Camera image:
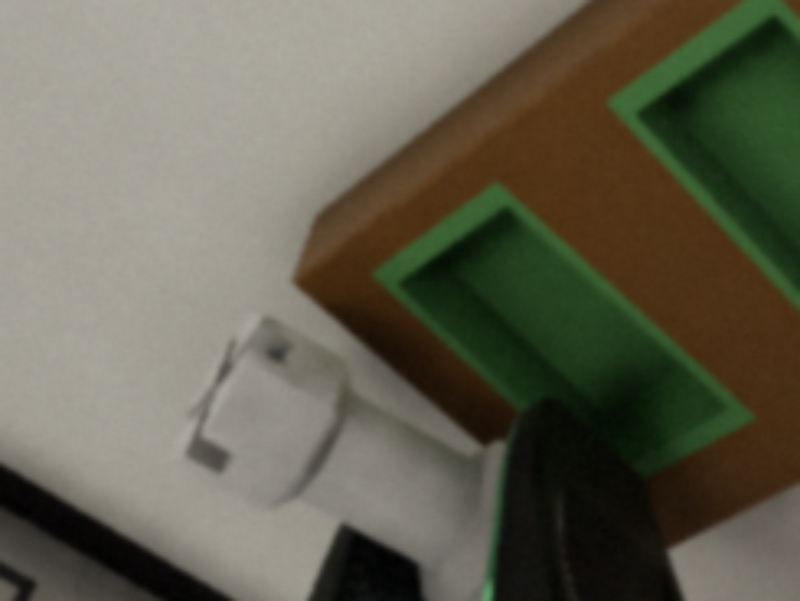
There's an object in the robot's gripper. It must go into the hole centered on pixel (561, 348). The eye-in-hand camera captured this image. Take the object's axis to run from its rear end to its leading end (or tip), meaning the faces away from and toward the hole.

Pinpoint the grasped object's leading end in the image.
(384, 405)

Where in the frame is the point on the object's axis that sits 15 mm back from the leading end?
(365, 493)

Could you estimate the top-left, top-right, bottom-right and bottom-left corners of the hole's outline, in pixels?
(391, 287), (512, 201), (730, 408), (605, 477)

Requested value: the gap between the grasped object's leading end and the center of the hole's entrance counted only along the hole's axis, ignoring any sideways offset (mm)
12.5

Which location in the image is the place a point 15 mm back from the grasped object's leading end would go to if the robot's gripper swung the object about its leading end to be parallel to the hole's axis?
(364, 492)

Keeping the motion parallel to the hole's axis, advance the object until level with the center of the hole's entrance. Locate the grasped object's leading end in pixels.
(398, 342)

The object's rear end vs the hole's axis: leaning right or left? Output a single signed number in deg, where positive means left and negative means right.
-1

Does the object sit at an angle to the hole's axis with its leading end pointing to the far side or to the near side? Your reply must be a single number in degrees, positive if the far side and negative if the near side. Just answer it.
0

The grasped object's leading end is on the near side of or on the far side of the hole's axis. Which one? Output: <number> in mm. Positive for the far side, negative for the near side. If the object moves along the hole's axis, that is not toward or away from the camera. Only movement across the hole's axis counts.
3.4

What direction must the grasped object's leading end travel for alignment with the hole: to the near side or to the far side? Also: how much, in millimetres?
3.4 mm to the near side

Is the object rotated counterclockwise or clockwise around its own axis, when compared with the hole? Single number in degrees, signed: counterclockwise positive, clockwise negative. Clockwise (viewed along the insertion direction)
13

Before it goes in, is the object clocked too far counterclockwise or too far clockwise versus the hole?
counterclockwise

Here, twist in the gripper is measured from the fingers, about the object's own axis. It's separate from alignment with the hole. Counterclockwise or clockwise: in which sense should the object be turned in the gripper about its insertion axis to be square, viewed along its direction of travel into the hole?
Clockwise

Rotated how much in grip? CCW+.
+15°

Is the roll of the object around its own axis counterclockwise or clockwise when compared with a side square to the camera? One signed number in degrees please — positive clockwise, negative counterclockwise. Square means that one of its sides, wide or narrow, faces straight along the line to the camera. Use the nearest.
23
